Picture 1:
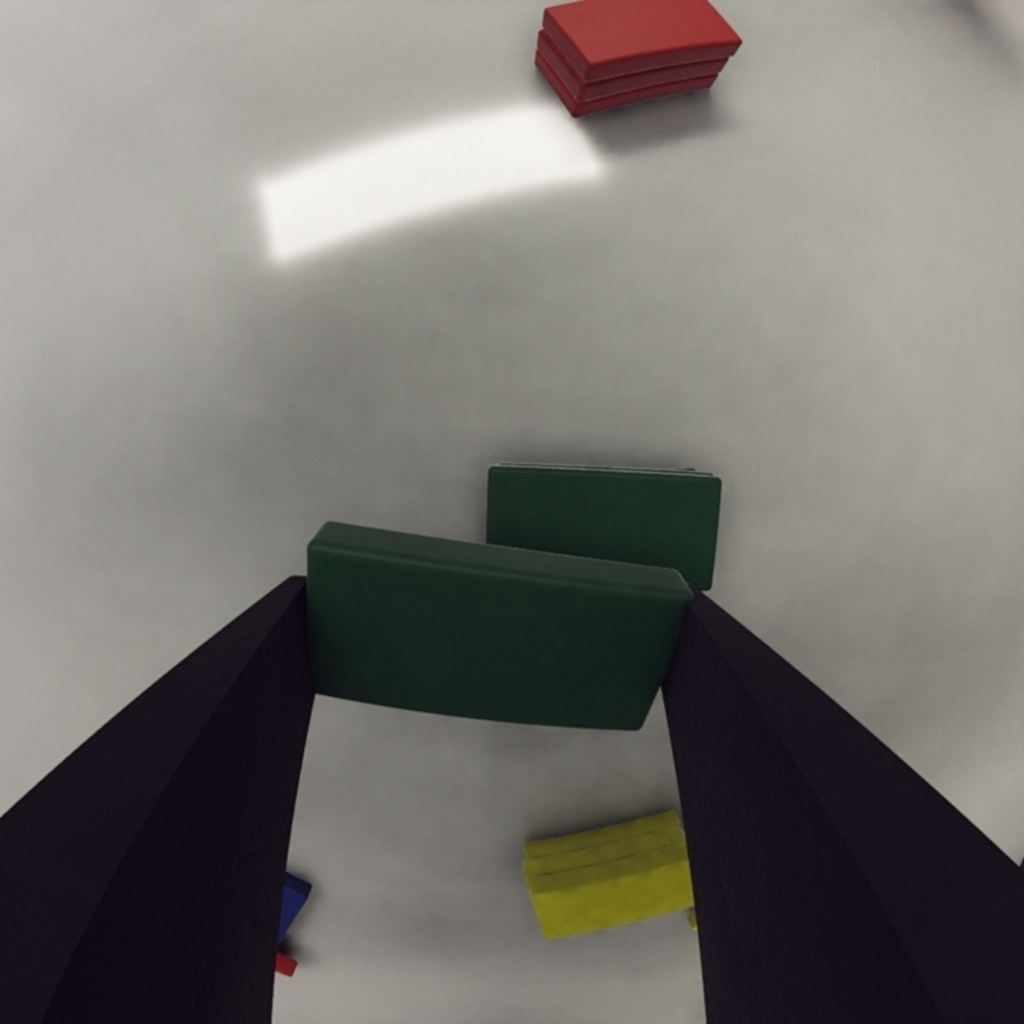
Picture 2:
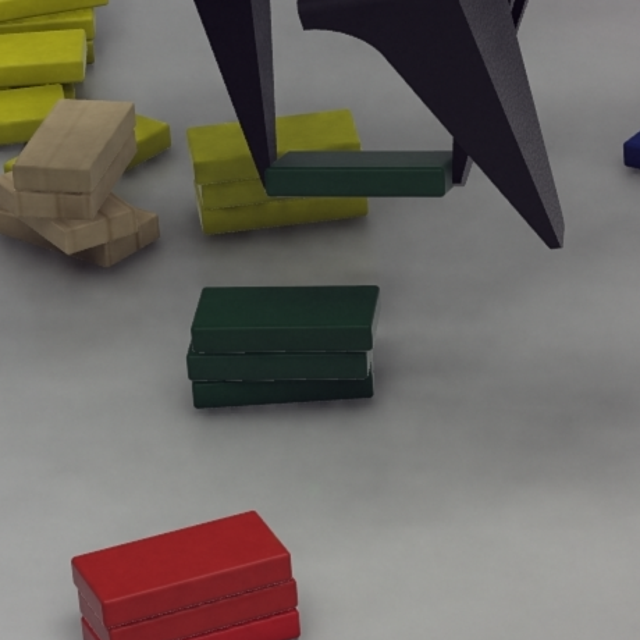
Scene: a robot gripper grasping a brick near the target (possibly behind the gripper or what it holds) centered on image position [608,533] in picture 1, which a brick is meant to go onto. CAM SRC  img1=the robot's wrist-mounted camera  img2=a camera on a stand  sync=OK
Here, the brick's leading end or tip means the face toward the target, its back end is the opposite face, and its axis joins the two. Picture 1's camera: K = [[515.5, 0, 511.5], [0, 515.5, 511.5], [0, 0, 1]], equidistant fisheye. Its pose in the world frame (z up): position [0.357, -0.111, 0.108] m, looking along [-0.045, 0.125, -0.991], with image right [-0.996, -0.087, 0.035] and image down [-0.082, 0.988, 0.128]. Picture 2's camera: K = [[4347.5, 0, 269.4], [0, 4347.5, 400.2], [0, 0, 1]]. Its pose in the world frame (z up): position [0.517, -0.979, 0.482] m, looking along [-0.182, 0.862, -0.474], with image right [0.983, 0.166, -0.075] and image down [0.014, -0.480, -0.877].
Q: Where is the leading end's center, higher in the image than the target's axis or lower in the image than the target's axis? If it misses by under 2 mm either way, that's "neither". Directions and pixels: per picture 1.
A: Lower

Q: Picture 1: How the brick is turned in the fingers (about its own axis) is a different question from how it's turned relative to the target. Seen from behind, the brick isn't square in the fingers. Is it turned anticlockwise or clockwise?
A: clockwise

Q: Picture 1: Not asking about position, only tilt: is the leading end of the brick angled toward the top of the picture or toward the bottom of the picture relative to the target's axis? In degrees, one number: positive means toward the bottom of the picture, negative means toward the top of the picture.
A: -14.4

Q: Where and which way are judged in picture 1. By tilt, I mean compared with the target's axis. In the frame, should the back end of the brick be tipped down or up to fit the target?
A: up

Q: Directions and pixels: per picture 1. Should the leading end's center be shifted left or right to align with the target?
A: Right

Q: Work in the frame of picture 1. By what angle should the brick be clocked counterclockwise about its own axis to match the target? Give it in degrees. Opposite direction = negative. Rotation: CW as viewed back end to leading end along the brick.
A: 7.0

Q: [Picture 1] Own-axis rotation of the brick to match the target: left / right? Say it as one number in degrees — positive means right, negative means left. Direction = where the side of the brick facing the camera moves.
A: -7.0
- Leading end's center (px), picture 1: [492, 621]
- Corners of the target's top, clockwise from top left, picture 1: [486, 464], [725, 476], [714, 593], [482, 591]
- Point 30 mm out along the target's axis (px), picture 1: [664, 576]
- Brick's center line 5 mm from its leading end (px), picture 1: [492, 646]
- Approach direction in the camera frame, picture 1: [-0.03, -0.13, 0.99]
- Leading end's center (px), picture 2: [365, 188]
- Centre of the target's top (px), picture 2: [285, 305]
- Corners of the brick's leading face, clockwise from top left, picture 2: [264, 197], [288, 179], [464, 179], [444, 198]
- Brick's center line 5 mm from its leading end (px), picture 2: [364, 167]
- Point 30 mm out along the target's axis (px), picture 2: [275, 189]
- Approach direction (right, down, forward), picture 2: [0.07, 0.88, 0.47]
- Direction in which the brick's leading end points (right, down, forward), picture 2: [0.05, 0.97, 0.24]
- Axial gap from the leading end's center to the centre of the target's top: 26 mm
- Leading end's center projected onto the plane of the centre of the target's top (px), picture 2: [372, 290]
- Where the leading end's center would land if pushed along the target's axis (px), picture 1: [492, 570]

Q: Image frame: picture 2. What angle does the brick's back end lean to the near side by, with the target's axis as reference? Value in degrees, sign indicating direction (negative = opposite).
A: -14.3

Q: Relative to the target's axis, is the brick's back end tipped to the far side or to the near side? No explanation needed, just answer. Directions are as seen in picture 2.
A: Far side

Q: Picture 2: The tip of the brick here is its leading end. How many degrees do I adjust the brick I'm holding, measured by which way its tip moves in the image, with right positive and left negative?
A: 1.6°
